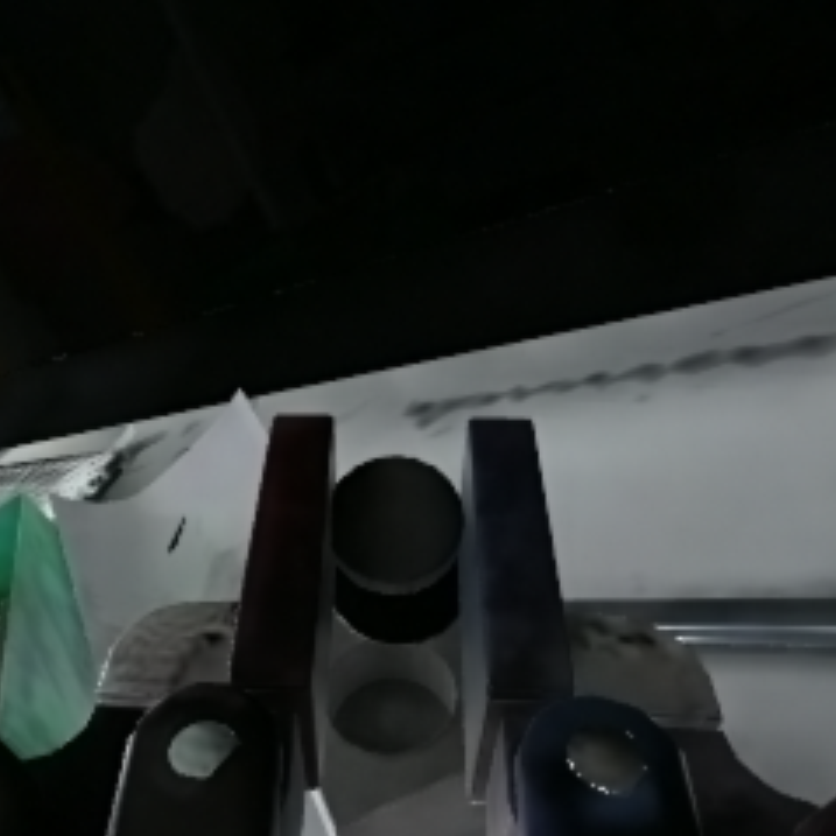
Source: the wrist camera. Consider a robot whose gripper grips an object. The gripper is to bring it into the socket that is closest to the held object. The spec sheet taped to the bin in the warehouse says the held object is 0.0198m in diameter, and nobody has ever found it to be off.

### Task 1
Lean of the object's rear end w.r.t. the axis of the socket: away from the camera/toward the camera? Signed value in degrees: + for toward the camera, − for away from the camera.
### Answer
18.9
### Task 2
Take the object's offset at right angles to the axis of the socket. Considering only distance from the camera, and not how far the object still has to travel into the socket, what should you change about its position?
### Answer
Move it closer to the camera
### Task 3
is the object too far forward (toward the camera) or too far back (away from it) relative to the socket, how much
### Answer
too far back, 2.7 mm
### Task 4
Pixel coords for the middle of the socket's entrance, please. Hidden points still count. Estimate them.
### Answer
[388, 692]
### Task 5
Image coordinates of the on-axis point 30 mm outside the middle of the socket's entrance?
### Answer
[378, 578]
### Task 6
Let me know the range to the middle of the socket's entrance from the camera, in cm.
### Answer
12.9 cm
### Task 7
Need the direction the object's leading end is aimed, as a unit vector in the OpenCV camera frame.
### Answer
[0.12, 0.39, 0.91]
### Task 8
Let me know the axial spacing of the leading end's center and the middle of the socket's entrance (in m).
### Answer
0.0262 m
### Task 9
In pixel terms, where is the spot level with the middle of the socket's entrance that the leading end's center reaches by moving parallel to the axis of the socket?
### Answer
[404, 676]
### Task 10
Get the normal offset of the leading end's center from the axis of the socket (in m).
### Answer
0.0038 m
